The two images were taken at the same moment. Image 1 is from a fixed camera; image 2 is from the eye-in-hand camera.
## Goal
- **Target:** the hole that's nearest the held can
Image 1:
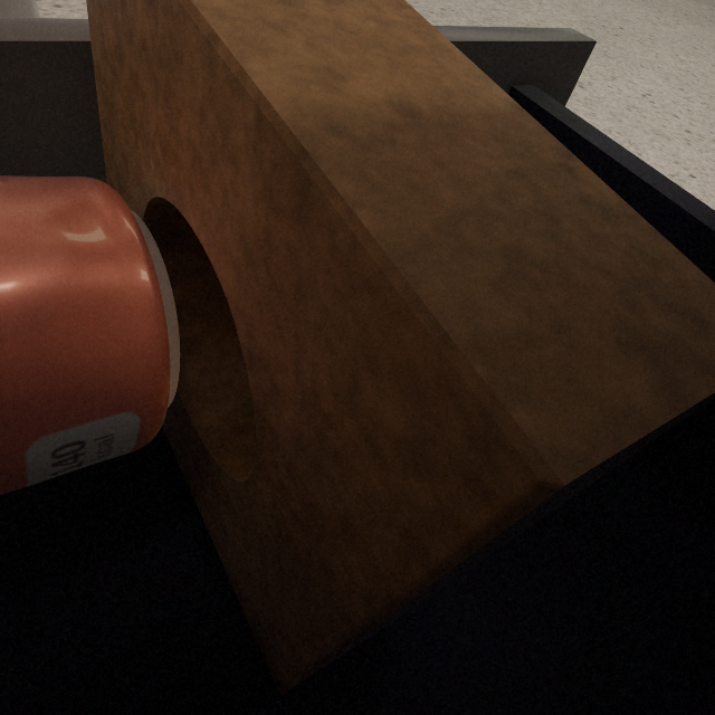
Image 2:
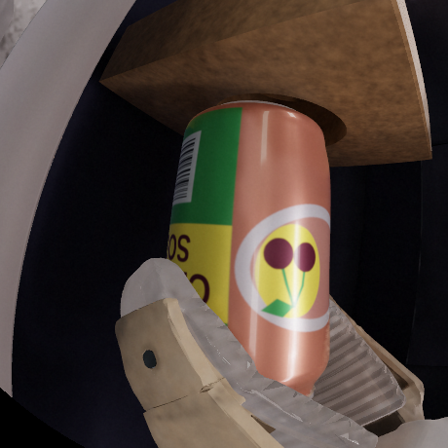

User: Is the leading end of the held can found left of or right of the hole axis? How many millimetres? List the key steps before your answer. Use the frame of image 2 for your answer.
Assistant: Leading end at (256,127), hole at (279,126)
Gap along the axis ≈ 7.2 mm
Pushed straight in, it lands at (259,114)
Its miss has a component of 22.5 px left
Scale that way ≈ 1.96 px/mm
Offset = 22.5 / 1.96 = 11.5 mm
Answer: 11.5 mm left
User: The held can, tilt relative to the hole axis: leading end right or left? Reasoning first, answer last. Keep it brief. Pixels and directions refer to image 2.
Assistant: Leading end at (256,127)
50 mm back along its center line: (250,231)
If it were straight, that would be at (236,230)
The difference has a component of 14.0 px right
At about 2.36 px/mm, that's 14.0 / 2.36 = 5.9 mm
Its rear end leans asin(5.9 / 50) = 7° that way, so its leading end points left
Answer: Left
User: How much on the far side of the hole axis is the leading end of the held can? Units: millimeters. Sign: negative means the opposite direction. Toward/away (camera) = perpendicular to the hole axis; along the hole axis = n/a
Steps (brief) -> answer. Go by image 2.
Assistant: Image 2: leading end at (256,127), hole at (279,126)
Image 1: leading end at (140,312), hole at (192,343)
Let g be the gap along the axis, d the offset away from image 2's camera, and s the offset to the right in image 2
s ≈ -11.5 mm
In image 2 it looks 2.3 mm out along the axis: 0.92 g + 0.39 d + 0.02 s = 2.3
In image 1 it looks -11.0 mm across the axis (down is positive): 1.0 d + 0.01 s = -11.0
Solving: g = 7.4 mm, d = -10.9 mm
Answer: -10.9
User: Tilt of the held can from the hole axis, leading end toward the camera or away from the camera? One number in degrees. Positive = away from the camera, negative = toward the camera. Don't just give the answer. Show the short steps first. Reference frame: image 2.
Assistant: If it were straight, the held can would be seen about 68° from end-on
It's seen about 64° from end-on
Its rear end leans 68 - 64 = 4° toward the camera, so its leading end points away from the camera
Answer: 4
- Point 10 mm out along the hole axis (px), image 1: (150,355)
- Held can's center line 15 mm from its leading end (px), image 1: (76,322)
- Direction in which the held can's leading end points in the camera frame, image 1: [0.78, -0.20, 0.60]
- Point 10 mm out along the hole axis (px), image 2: (276,144)
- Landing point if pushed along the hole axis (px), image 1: (169,305)
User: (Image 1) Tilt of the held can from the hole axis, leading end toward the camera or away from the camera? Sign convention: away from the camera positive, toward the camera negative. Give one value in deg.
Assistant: 7
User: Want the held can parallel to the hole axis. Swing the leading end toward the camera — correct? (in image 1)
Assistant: Yes
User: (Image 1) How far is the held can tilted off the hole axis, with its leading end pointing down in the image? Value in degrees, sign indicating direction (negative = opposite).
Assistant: 5
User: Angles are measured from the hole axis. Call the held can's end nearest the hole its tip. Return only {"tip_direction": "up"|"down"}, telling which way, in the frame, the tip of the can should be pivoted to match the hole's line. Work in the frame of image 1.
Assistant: {"tip_direction": "up"}
